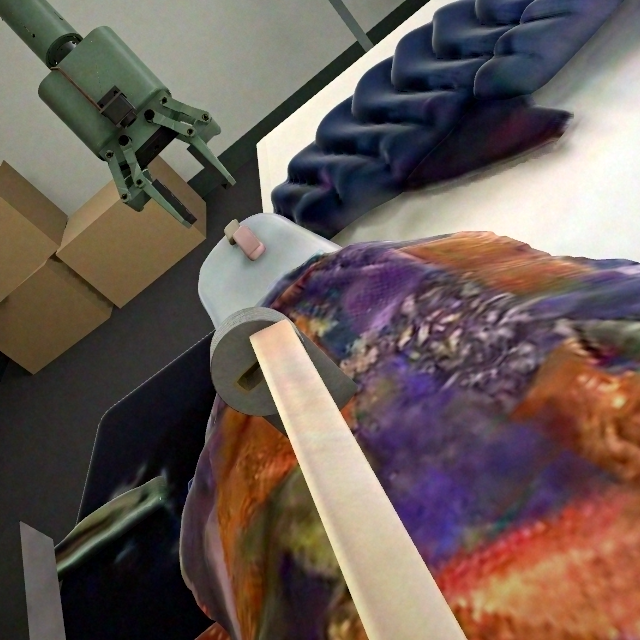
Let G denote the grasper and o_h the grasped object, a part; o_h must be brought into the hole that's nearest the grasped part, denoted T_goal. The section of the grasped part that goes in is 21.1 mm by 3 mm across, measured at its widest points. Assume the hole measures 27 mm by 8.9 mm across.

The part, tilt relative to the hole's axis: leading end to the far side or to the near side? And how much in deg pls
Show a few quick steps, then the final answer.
Leading end at (268, 328)
50 mm back along its center line: (289, 371)
If it were straight, that would be at (279, 354)
The difference has a component of 20.1 px to the far side
At about 2.25 px/mm, that's 20.1 / 2.25 = 8.9 mm
Its tail end leans asin(8.9 / 50) = 10° that way, so its leading end points to the near side
So: 10° to the near side
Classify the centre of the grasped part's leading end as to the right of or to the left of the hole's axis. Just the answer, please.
Right
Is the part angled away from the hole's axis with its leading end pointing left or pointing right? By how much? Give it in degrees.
2° left
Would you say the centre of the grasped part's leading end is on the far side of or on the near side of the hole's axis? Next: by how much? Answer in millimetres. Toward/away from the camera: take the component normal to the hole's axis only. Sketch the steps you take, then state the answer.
Leading end at (268, 328), hole at (261, 368)
Gap along the axis ≈ 1.0 mm
Pushed straight in, it lands at (268, 328)
Its miss has a component of 36.3 px to the near side
Scale that way ≈ 1.95 px/mm
Offset = 36.3 / 1.95 = 18.6 mm
So: 18.6 mm to the near side
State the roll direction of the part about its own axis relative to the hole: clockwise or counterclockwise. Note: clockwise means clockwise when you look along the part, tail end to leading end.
Clockwise
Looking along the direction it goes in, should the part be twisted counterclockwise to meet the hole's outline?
Yes.
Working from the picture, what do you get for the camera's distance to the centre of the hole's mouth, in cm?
35.9 cm
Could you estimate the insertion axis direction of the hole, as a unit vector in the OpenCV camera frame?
[-0.16, -0.21, 0.97]
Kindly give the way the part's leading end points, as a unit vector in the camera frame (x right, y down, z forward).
[-0.24, -0.36, 0.90]
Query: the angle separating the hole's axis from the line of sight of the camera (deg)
16
